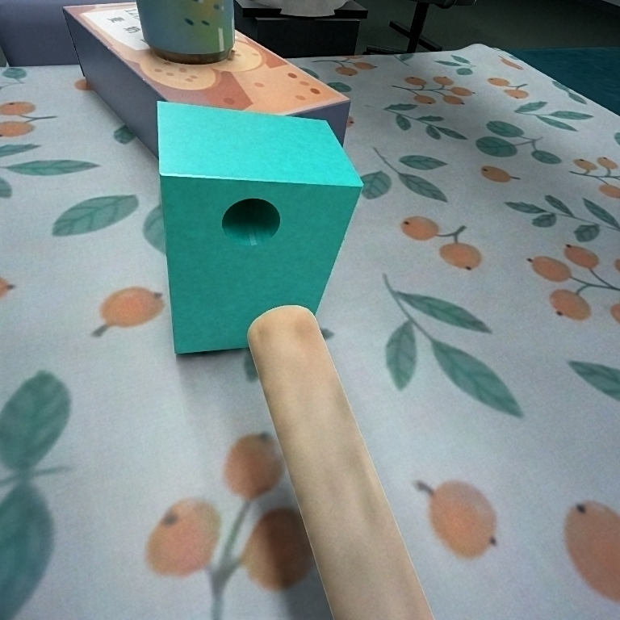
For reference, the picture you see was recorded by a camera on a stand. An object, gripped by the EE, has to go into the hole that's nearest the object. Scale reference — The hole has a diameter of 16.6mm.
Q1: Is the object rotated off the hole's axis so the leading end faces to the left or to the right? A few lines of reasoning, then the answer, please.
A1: Leading end at (276, 313)
30 mm back along its center line: (322, 445)
If it were straight, that would be at (309, 442)
The difference has a component of 12.6 px to the right
At about 5.34 px/mm, that's 12.6 / 5.34 = 2.4 mm
Its tail end leans asin(2.4 / 30) = 5° that way, so its leading end points to the left
=> Left
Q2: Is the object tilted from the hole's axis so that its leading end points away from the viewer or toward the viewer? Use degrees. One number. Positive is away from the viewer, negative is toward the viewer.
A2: -13
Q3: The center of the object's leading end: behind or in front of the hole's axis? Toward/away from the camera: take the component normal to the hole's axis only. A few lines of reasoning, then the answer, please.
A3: Leading end at (276, 313), hole at (251, 223)
Gap along the axis ≈ 34.8 mm
Pushed straight in, it lands at (251, 217)
Its miss has a component of 6.0 px toward the viewer
Scale that way ≈ 2.85 px/mm
Offset = 6.0 / 2.85 = 2.1 mm
=> In front
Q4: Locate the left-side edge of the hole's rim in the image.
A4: (222, 229)
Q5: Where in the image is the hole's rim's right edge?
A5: (279, 216)
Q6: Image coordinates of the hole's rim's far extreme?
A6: (257, 244)
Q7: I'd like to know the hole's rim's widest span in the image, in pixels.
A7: 58
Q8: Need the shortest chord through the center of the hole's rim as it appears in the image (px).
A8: 46
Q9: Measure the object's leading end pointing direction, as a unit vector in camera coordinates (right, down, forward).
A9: [-0.34, -0.86, 0.38]
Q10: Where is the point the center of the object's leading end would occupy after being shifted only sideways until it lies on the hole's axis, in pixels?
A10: (276, 319)
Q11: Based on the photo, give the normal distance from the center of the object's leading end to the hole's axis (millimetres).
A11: 2.1
